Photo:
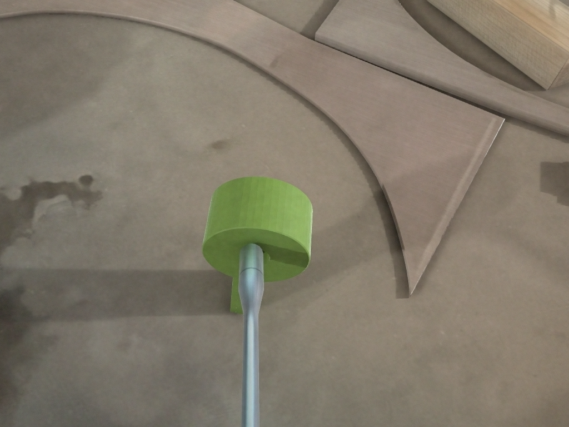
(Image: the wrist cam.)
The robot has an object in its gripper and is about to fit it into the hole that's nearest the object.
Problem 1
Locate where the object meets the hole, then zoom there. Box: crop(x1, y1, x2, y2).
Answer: crop(180, 220, 330, 370)
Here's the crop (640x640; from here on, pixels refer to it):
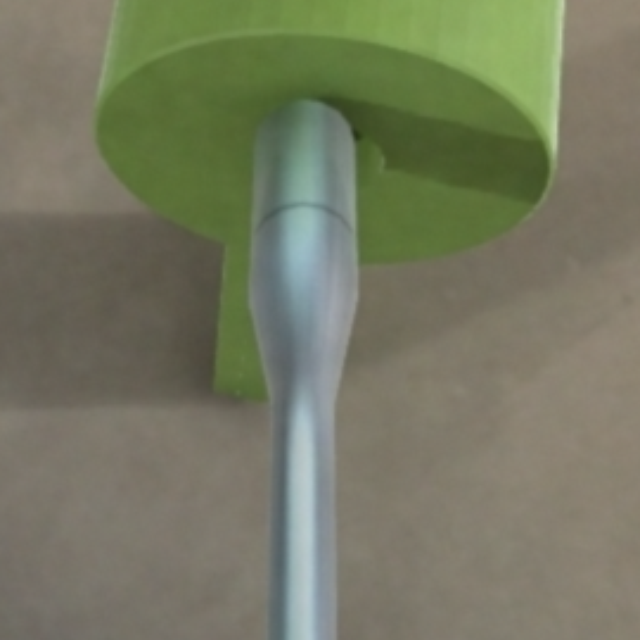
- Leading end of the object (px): (304, 144)
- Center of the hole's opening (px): (323, 158)
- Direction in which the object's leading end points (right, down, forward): [-0.04, -0.58, 0.81]
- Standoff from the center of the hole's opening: 5 mm
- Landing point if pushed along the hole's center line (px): (308, 111)
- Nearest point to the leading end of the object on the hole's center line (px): (319, 190)
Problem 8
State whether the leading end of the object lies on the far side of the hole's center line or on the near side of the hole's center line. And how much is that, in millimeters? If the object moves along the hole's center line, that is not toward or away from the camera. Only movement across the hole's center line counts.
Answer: Near side, 12 mm
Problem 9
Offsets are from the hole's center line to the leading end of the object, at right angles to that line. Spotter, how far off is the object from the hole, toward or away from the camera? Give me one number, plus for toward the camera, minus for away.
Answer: +12 mm
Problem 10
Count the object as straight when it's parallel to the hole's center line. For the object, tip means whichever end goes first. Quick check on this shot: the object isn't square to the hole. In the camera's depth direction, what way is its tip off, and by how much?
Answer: Away from the camera, 20°
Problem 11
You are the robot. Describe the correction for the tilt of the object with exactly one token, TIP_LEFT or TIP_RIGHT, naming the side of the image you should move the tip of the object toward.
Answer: TIP_RIGHT
